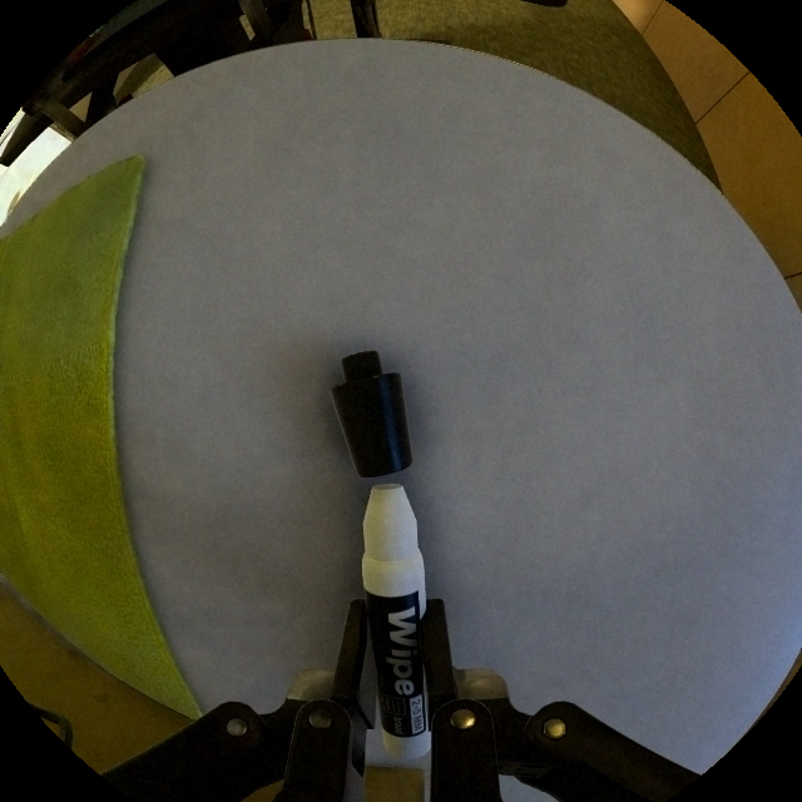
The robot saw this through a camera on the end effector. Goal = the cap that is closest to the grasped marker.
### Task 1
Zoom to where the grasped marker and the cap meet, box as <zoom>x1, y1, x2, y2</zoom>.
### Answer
<zoom>300, 450, 520, 670</zoom>
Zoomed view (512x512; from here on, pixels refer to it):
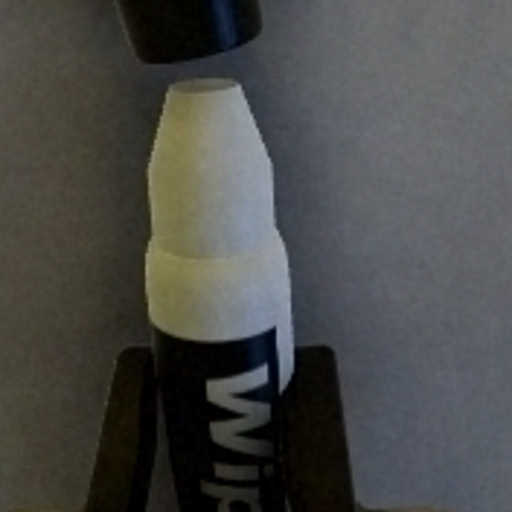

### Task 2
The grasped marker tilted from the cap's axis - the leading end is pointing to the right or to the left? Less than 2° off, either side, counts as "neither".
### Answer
Right

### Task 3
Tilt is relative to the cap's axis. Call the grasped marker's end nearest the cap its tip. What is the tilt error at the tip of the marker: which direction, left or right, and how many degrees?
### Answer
Right, 9.9°

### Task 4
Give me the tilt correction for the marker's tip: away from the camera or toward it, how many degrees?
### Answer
Toward the camera, 4.8°

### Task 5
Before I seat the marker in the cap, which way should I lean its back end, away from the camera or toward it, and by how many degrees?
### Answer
Away from the camera, by 4.8 degrees.

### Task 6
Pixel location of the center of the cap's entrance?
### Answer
(198, 40)

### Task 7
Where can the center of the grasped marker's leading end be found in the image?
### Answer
(203, 85)

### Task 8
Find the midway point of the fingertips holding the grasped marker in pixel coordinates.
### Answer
(230, 390)

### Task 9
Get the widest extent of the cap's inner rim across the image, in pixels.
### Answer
128

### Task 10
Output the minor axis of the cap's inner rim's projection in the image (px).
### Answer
28

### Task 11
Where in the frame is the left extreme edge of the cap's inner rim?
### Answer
(135, 54)

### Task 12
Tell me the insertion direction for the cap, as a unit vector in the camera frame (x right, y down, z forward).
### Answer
[-0.22, -0.97, -0.04]

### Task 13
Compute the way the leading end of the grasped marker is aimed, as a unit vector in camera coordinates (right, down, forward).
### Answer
[-0.06, -1.00, 0.06]

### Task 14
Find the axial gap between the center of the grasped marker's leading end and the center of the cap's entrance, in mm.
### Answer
5.1

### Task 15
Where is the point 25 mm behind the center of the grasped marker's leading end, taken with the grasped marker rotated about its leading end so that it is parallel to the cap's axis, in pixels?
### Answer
(250, 269)

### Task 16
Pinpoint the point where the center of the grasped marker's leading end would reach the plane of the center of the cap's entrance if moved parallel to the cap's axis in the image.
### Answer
(193, 42)
